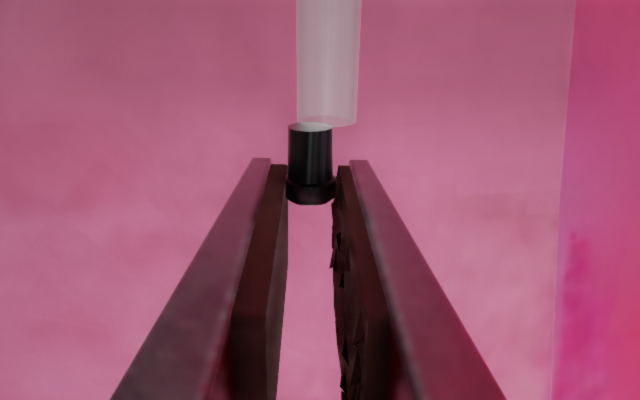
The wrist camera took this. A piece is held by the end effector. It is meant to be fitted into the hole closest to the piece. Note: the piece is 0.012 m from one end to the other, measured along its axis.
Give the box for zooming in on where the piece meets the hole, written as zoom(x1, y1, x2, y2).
zoom(240, 80, 390, 230)
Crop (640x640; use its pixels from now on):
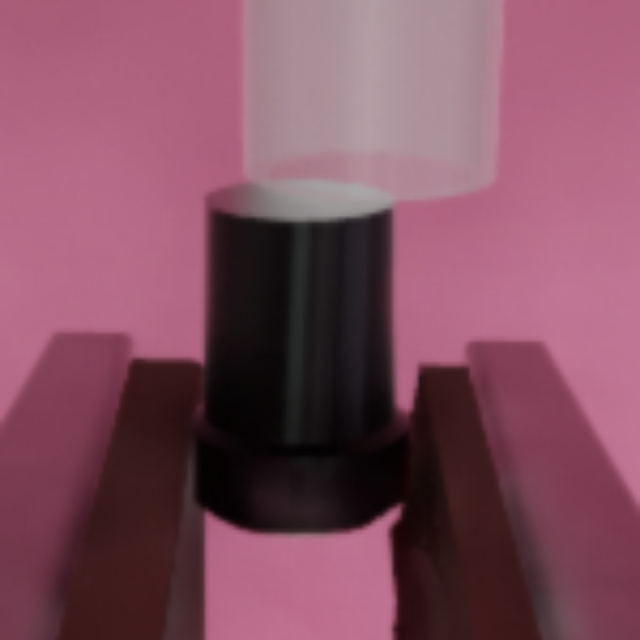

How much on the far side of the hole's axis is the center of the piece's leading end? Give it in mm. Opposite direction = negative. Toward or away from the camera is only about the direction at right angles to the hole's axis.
-3

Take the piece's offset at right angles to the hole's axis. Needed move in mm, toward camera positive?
-3 mm
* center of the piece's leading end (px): (299, 199)
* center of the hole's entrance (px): (368, 173)
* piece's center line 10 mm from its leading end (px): (299, 456)
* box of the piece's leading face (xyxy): [202, 179, 396, 220]
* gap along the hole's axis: 0 mm
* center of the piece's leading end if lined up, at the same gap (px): (368, 183)
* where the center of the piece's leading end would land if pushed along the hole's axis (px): (299, 188)
